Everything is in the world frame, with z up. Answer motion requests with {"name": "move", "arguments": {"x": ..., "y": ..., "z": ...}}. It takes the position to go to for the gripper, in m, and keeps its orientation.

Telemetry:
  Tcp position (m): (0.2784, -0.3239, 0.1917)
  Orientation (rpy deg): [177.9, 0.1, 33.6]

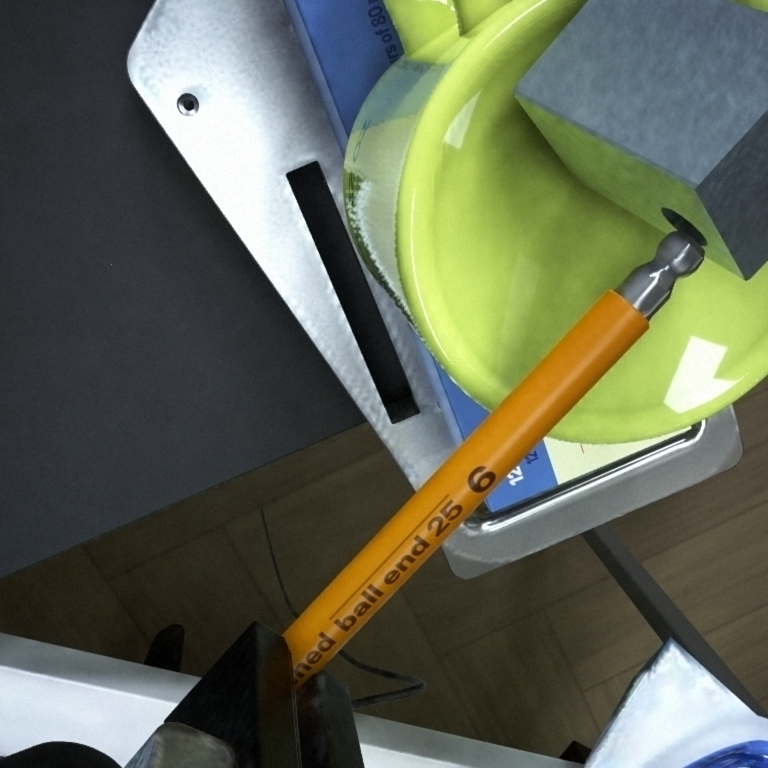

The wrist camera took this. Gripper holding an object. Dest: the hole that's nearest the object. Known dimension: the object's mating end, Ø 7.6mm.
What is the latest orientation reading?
[177.9, 0.1, 33.6]
